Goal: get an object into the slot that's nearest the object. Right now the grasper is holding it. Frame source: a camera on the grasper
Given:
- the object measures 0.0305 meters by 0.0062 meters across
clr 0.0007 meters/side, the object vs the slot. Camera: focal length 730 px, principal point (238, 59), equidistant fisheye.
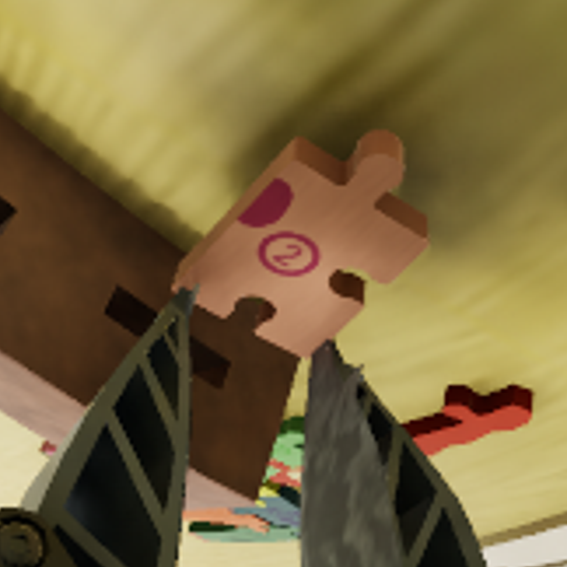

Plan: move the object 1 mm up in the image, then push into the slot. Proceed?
Not yet. Swing the object's tail end 14.3 deg down in the image, pivoting on its leading end. Then make that move, and push it straight in.
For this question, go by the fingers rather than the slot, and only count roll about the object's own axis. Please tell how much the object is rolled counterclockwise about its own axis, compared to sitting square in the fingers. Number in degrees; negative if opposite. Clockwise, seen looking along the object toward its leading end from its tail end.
-6.3
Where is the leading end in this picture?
(243, 314)
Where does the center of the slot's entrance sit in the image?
(170, 339)
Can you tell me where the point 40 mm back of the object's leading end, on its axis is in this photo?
(379, 188)
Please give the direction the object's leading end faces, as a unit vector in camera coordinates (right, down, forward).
[-0.52, 0.69, 0.50]
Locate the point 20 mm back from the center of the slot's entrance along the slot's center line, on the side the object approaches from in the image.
(227, 317)
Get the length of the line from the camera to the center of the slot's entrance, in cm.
15.8 cm
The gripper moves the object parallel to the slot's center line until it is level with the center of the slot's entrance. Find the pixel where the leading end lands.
(172, 341)
